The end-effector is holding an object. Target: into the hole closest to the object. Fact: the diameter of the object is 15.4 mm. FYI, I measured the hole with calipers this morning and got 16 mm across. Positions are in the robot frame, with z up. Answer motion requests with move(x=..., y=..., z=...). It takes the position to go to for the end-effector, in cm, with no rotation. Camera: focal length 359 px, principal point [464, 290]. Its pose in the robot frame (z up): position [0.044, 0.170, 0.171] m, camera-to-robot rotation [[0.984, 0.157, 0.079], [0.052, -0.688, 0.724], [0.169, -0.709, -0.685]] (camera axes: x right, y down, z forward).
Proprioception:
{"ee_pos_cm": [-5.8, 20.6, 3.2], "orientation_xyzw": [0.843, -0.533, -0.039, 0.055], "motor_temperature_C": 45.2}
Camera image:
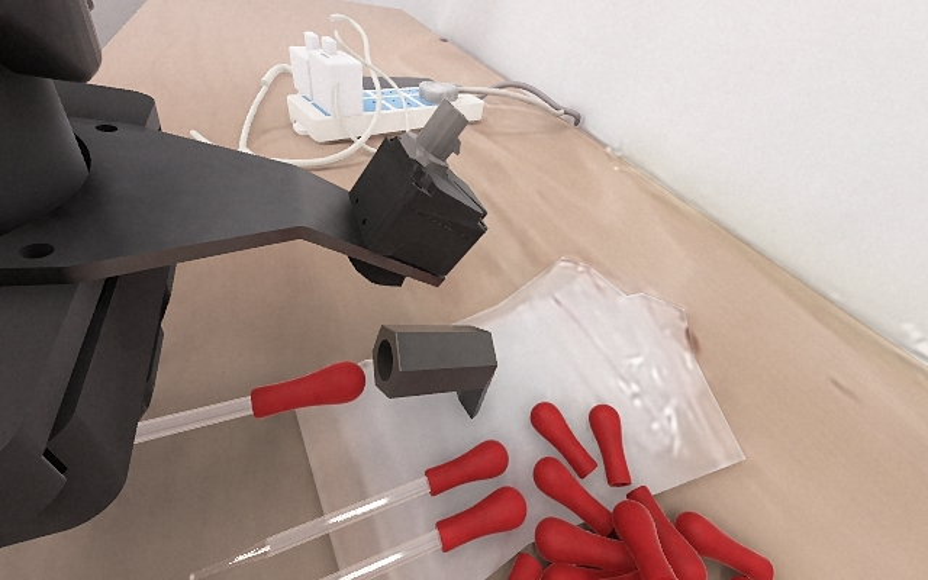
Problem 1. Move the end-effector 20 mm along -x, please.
move(x=-7.8, y=20.6, z=3.2)
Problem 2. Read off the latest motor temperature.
45.2 C
